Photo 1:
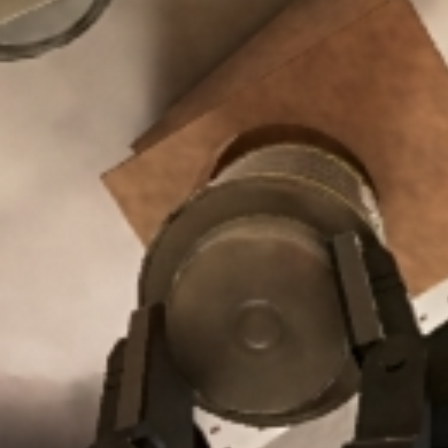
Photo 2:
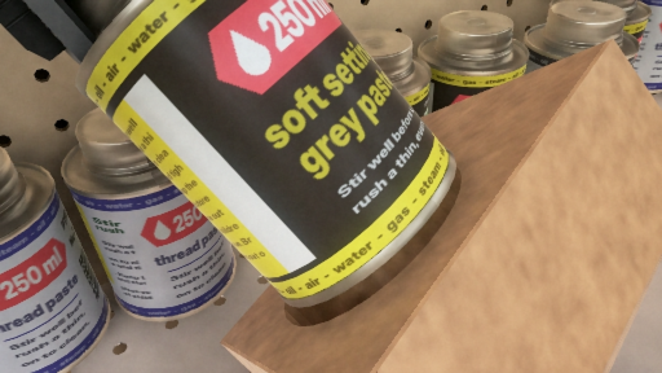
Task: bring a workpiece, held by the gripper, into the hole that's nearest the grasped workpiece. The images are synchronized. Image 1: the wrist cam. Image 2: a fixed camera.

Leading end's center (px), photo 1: (290, 235)
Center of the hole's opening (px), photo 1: (284, 220)
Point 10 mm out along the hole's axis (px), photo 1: (281, 226)
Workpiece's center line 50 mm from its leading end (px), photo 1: (277, 273)
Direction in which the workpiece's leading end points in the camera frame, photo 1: [0.04, -0.13, 0.99]
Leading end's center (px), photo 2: (365, 223)
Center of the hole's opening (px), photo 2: (367, 237)
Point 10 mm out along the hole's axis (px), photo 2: (346, 214)
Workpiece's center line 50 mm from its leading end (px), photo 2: (251, 95)
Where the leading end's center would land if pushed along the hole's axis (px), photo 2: (376, 236)
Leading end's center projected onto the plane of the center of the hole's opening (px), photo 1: (292, 232)
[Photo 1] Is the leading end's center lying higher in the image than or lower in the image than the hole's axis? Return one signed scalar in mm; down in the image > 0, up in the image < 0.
+4.3
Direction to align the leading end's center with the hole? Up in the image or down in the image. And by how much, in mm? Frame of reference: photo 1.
Up, 4.3 mm
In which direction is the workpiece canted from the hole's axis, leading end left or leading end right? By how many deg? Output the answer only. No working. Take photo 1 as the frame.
Left, 1 degree
